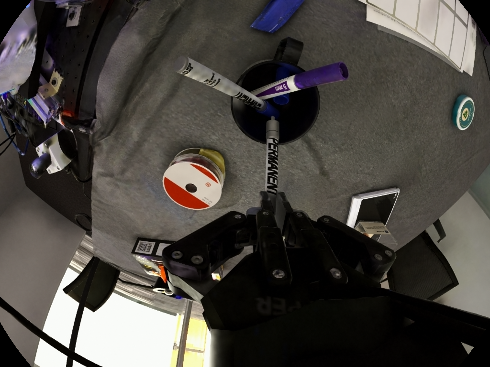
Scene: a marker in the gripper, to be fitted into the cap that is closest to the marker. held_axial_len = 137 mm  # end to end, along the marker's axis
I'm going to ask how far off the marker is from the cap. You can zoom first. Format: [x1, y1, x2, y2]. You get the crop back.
[230, 60, 330, 160]
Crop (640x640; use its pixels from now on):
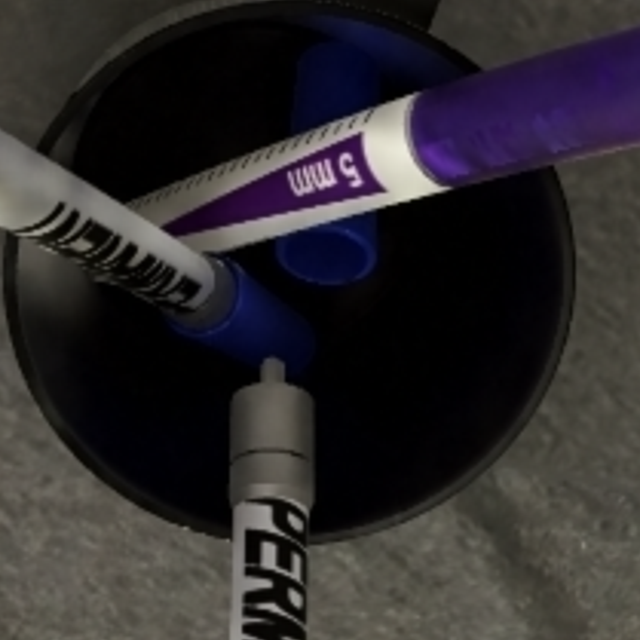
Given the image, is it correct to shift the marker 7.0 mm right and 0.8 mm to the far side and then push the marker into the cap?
Not yet. Swing the marker's back end 5° left, pivoting on its leading end. Then make that move, and push it straight in.
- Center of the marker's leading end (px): (272, 359)
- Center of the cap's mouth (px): (325, 256)
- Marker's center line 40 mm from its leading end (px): (269, 595)
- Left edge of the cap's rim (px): (282, 251)
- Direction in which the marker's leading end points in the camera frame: [0.06, -0.98, 0.17]
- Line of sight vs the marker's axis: 60°
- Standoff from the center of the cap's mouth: 22.1 mm
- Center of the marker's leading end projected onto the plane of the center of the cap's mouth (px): (284, 249)
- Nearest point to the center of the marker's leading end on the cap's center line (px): (316, 366)
